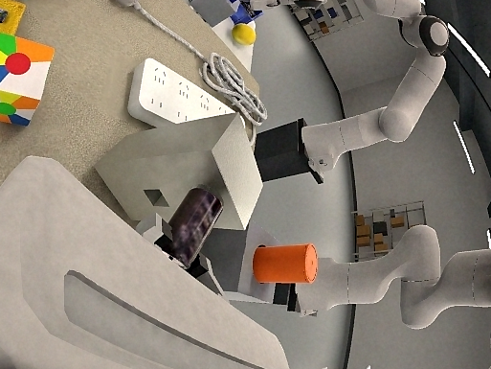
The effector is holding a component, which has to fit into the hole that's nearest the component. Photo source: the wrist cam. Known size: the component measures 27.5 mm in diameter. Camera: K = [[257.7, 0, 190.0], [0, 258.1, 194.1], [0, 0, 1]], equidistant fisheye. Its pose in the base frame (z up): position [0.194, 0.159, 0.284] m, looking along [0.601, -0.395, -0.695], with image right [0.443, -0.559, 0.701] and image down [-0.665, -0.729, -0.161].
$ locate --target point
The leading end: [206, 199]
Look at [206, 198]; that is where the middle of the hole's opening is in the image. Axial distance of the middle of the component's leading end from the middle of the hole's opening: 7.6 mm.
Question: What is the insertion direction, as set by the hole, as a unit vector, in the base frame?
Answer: [1.00, 0.00, 0.00]

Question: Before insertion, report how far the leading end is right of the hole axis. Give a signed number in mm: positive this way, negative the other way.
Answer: 0.6

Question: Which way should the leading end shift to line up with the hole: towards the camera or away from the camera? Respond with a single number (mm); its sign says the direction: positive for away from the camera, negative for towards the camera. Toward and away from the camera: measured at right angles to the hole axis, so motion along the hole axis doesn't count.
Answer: 9.4

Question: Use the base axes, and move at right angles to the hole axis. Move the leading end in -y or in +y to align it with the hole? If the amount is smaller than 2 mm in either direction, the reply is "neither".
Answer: -y

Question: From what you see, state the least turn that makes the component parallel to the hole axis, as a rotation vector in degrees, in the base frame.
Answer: [0, 10, -6]

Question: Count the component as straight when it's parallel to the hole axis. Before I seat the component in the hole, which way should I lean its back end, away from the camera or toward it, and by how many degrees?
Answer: Toward the camera, by 12 degrees.

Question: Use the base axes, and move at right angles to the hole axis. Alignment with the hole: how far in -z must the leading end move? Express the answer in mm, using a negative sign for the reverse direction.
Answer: 8.1

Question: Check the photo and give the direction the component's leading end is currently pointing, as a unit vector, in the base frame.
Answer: [0.98, 0.11, 0.18]

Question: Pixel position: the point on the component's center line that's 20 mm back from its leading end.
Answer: [192, 222]

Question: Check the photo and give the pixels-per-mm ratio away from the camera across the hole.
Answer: 0.8

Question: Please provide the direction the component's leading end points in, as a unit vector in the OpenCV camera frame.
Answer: [0.50, -0.76, 0.42]

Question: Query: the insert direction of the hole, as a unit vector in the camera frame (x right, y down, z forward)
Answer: [0.44, -0.67, 0.60]

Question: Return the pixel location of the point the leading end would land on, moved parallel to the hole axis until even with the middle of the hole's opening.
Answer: [210, 192]
